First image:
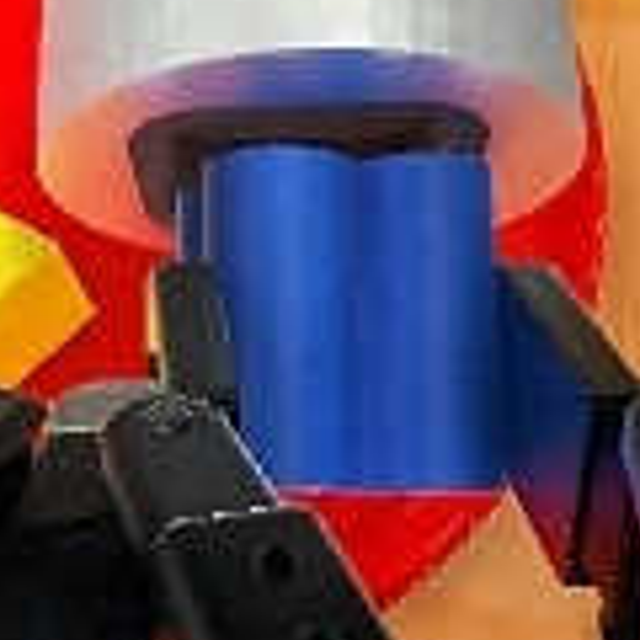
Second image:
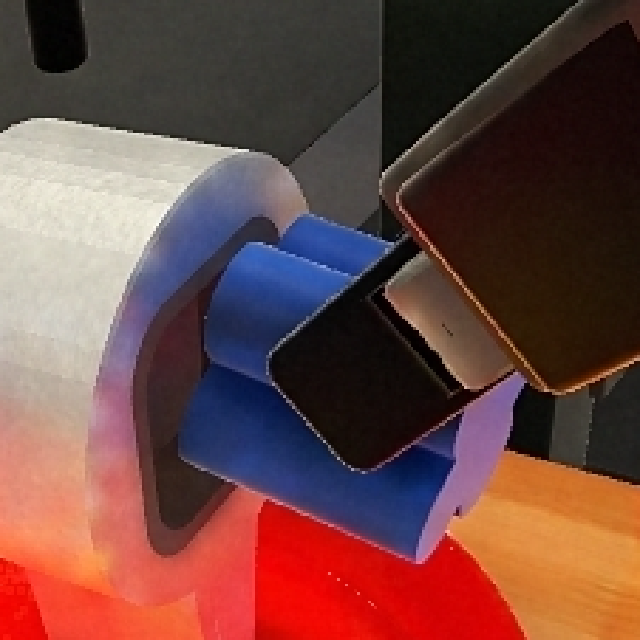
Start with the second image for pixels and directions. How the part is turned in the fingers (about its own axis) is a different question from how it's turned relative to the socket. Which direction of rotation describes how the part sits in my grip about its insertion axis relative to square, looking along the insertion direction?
Clockwise

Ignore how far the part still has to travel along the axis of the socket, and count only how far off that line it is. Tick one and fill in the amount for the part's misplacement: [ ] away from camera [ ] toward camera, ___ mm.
Toward camera, 3.7 mm

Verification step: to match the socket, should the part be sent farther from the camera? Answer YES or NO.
YES

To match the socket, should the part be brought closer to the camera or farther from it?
Farther

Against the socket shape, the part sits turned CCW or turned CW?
CW

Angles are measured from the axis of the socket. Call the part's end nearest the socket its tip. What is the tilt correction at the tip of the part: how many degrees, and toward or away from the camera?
5° away from the camera

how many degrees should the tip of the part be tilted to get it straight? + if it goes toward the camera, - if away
-5°

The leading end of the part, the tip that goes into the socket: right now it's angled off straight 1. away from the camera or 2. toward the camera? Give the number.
2

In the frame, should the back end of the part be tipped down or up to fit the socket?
up

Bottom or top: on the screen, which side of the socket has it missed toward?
top
